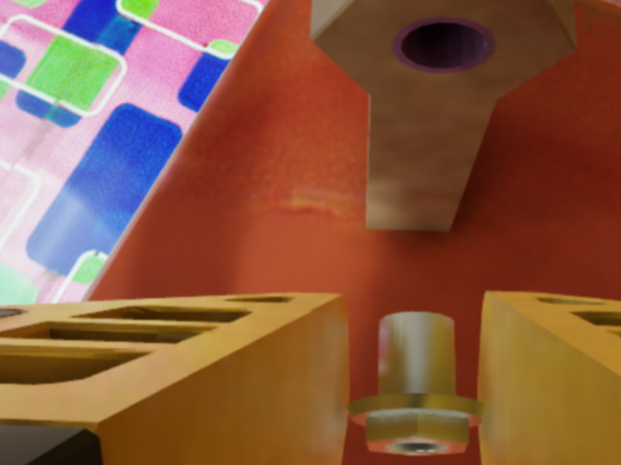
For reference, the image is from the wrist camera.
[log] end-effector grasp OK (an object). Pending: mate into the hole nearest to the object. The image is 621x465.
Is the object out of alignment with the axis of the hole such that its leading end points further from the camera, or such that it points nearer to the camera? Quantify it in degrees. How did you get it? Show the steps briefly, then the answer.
If it were straight, the object would be seen about 76° from end-on
It's seen about 74° from end-on
Its tail end leans 76 - 74 = 2° nearer to the camera, so its leading end points further from the camera
So: 2° further
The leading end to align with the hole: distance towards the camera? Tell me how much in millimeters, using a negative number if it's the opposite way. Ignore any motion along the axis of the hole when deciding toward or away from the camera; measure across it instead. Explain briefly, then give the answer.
Leading end at [416, 322], hole at [443, 46]
Gap along the axis ≈ 33.0 mm
Pushed straight in, it lands at [418, 54]
Its miss has a component of 7.3 px further from the camera
Scale that way ≈ 4.53 px/mm
Offset = 7.3 / 4.53 = 1.6 mm
So: 1.6
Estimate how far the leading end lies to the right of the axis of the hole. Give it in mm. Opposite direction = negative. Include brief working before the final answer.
Leading end at [416, 322], hole at [443, 46]
Gap along the axis ≈ 33.0 mm
Pushed straight in, it lands at [418, 54]
Its miss has a component of 24.6 px to the left
Scale that way ≈ 8.4 px/mm
Offset = 24.6 / 8.4 = 2.9 mm
So: -2.9
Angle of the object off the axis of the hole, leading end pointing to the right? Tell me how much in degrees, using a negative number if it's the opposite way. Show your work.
Leading end at [416, 322]
10 mm back along its center line: [416, 417]
If it were straight, that would be at [415, 418]
The difference has a component of 1.3 px to the right
At about 9.85 px/mm, that's 1.3 / 9.85 = 0.1 mm
Its tail end leans asin(0.1 / 10) = 1° that way, so its leading end points to the left
So: -1
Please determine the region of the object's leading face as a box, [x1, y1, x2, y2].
[379, 311, 453, 332]
